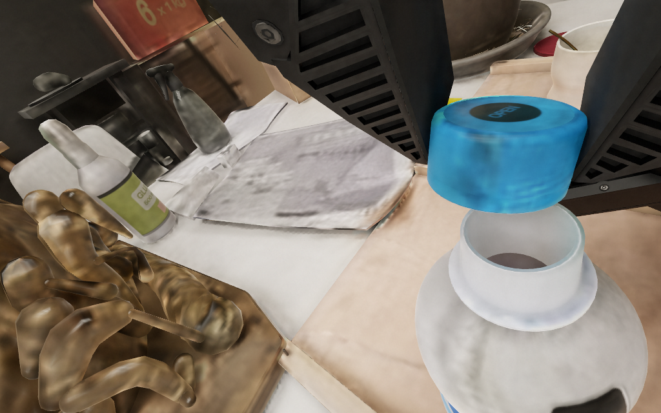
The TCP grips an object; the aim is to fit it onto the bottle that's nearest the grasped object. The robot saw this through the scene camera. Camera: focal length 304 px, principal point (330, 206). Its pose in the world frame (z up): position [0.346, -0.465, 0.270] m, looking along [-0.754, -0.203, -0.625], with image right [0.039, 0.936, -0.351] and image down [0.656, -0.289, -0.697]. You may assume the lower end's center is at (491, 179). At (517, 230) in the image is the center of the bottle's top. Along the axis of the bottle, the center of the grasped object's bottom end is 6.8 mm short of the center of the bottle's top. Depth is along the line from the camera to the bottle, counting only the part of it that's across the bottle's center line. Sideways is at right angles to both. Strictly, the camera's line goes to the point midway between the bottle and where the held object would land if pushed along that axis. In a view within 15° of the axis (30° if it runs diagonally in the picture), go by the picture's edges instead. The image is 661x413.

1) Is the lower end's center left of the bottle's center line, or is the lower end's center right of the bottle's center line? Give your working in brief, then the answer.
Lower end at (491, 179), bottle at (517, 230)
Gap along the axis ≈ 6.8 mm
Pushed straight on, it lands at (491, 198)
Its miss has a component of 25.4 px left
Scale that way ≈ 4.6 px/mm
Offset = 25.4 / 4.6 = 5.5 mm
Answer: Left

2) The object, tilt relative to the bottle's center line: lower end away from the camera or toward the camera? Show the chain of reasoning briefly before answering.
Lower end at (491, 179)
10 mm back along its center line: (498, 141)
If it were straight, that would be at (490, 146)
The difference has a component of 5.9 px away from the camera
At about 2.56 px/mm, that's 5.9 / 2.56 = 2.3 mm
Its back end leans asin(2.3 / 10) = 13° that way, so its lower end points toward the camera
Answer: Toward

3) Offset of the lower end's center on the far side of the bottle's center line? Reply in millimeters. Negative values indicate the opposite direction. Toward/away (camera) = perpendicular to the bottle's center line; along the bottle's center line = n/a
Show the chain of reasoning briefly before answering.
Lower end at (491, 179), bottle at (517, 230)
Gap along the axis ≈ 6.8 mm
Pushed straight on, it lands at (491, 198)
Its miss has a component of 31.1 px away from the camera
Scale that way ≈ 2.92 px/mm
Offset = 31.1 / 2.92 = 10.7 mm
Answer: 10.7

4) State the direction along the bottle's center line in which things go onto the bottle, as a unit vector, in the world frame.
[0.00, 0.00, -1.00]

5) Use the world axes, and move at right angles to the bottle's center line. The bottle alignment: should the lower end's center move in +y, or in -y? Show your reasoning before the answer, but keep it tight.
Move right ≈ 5.5 mm, along [0.41, 0.91, 0.00]
Move away from the camera ≈ -10.6 mm, along [-0.91, 0.41, 0.00]
y: 5.5 × 0.91 + -10.6 × 0.41 = 0.7 mm
Answer: +y

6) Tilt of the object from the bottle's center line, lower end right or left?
Left

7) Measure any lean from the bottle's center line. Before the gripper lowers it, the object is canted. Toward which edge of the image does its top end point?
Right

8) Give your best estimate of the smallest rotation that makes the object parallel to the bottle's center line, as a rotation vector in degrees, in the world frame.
[14, 8, 0]

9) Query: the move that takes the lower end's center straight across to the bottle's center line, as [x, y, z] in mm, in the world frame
[12.0, 0.7, 0.0]

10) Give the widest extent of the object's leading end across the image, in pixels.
140 px

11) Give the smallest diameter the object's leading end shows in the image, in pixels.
59 px

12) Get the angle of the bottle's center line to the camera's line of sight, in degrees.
40 degrees

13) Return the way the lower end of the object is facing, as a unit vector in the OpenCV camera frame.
[0.12, 0.83, 0.54]

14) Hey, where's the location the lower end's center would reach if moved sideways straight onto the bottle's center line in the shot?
(518, 210)
